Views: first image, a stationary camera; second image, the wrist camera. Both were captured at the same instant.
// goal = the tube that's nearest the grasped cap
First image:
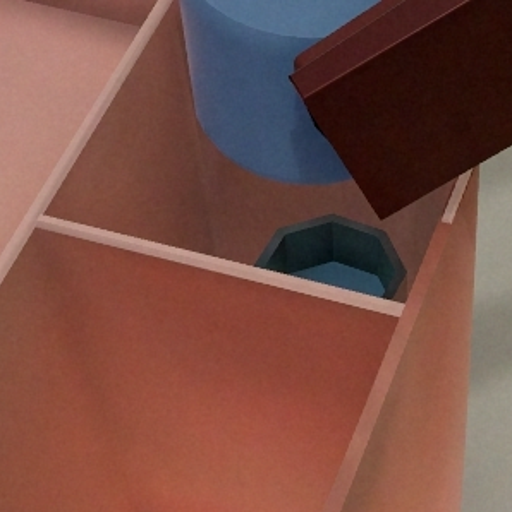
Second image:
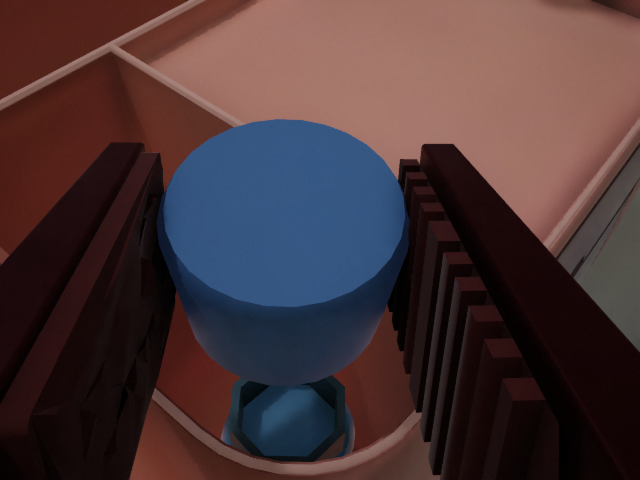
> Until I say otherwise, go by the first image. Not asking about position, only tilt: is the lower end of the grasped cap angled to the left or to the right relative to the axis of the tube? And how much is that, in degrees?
Left, 3°
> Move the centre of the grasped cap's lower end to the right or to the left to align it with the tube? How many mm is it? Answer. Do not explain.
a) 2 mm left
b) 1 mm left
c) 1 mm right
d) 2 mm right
d
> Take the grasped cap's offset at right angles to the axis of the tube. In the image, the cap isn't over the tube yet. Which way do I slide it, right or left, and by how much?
Right, 2 mm
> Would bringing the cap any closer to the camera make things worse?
Yes
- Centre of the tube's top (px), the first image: (329, 270)
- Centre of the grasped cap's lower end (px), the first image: (306, 113)
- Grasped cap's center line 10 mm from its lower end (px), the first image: (307, 44)
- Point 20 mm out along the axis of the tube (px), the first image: (323, 162)
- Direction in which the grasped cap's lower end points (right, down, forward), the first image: [-0.09, 0.56, 0.82]
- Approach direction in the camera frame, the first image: [-0.04, 0.53, 0.85]
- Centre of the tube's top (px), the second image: (288, 407)
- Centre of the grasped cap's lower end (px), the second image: (285, 301)
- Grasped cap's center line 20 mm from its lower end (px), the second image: (285, 208)
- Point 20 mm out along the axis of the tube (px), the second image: (286, 346)
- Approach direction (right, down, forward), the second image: [-0.03, 0.64, 0.77]
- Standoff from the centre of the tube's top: 29 mm
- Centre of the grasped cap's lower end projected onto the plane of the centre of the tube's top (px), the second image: (287, 397)
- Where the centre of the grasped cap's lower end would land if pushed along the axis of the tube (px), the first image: (317, 274)
